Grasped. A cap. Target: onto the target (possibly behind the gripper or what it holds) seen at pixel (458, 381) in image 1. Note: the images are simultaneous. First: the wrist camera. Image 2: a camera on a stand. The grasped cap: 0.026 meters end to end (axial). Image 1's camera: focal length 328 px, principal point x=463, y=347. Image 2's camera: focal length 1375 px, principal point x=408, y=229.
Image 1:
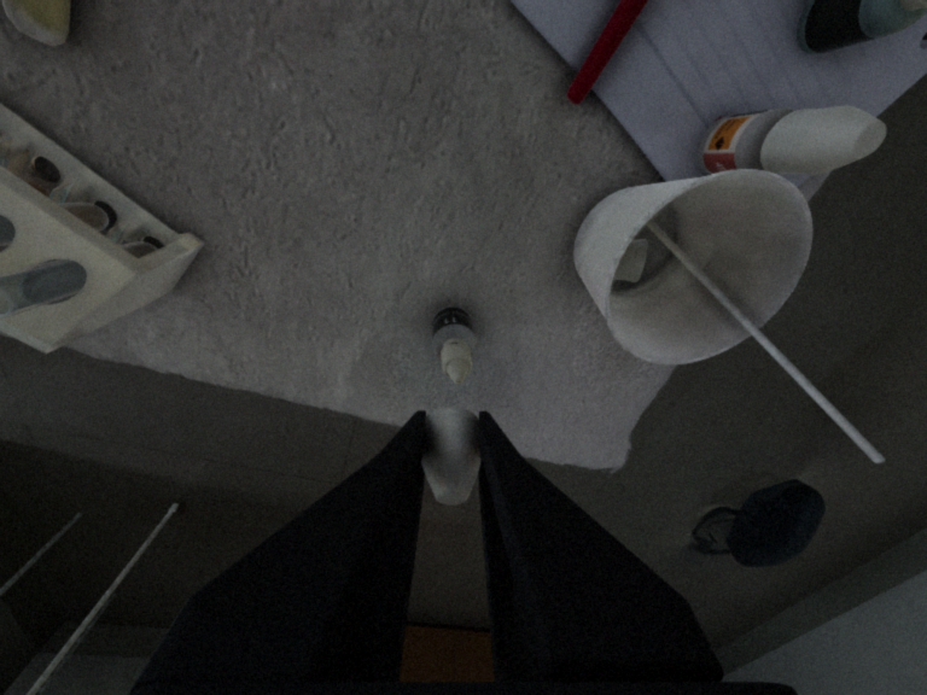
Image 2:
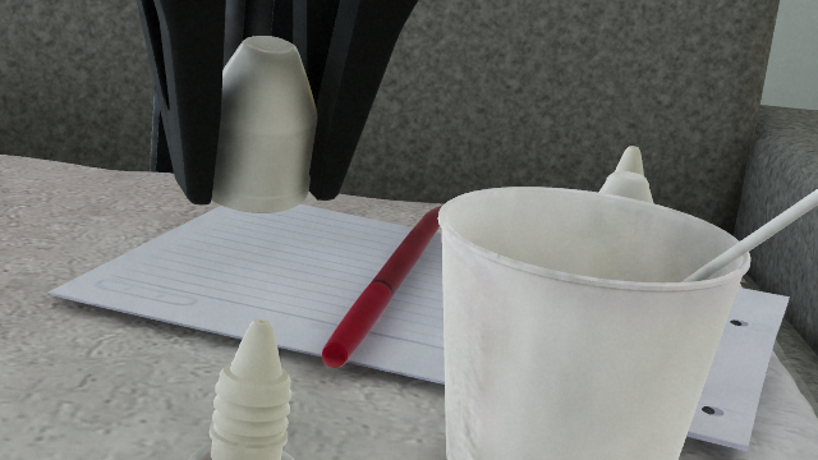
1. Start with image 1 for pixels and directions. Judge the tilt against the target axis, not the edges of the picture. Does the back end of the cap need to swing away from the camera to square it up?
No
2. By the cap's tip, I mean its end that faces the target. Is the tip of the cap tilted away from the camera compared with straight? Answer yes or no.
no
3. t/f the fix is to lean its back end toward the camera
true
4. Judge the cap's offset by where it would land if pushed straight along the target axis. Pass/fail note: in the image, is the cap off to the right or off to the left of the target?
Off to the left
